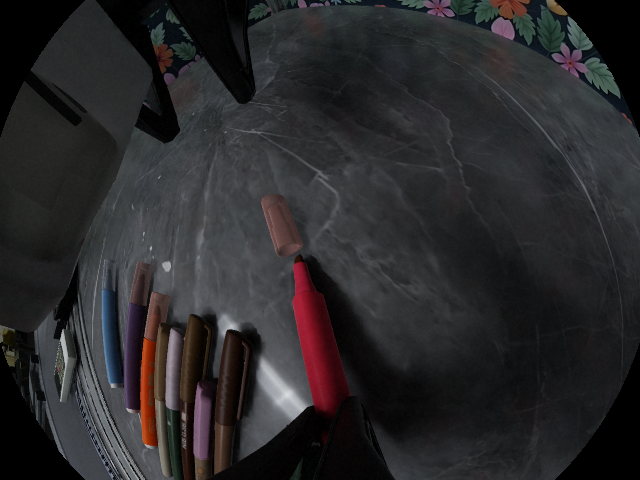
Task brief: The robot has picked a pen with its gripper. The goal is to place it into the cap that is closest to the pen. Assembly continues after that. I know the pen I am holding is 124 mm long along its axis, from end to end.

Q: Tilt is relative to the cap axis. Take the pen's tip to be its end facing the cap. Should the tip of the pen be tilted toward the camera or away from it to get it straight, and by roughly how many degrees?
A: Toward the camera, 14.0°
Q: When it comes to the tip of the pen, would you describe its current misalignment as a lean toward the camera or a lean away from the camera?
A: Away
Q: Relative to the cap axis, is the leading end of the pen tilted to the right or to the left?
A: right
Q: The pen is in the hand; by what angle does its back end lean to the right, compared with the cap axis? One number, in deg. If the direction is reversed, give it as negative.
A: -7.4
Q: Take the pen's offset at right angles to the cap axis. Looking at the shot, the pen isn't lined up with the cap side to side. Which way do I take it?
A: Left
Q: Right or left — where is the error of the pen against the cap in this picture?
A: Right
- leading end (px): (298, 254)
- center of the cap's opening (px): (289, 249)
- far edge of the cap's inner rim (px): (290, 253)
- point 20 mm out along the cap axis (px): (301, 283)
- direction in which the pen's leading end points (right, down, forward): [-0.22, -0.74, 0.64]
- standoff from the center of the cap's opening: 4 mm
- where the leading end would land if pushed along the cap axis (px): (295, 248)
